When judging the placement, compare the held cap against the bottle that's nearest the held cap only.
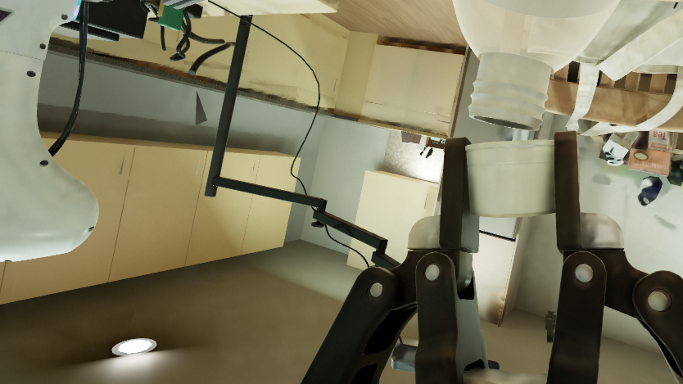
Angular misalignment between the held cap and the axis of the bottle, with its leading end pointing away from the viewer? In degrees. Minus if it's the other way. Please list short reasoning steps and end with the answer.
If it were straight, the held cap would be seen about 87° from end-on
It's seen about 86° from end-on
Its tail end leans 87 - 86 = 1° toward the viewer, so its leading end points away from the viewer
Answer: 1
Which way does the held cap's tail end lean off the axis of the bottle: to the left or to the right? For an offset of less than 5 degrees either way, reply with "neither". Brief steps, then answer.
Leading end at (512, 143)
20 mm back along its center line: (514, 202)
If it were straight, that would be at (500, 201)
The difference has a component of 14.6 px to the right
At about 2.93 px/mm, that's 14.6 / 2.93 = 5.0 mm
Its tail end leans asin(5.0 / 20) = 14° that way, so its leading end points to the left
Answer: Right
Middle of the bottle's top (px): (503, 123)
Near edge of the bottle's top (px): (503, 119)
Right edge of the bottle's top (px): (539, 130)
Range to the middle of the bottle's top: 13.7 cm
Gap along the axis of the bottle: 6.6 mm
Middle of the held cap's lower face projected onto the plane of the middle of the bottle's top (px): (515, 124)
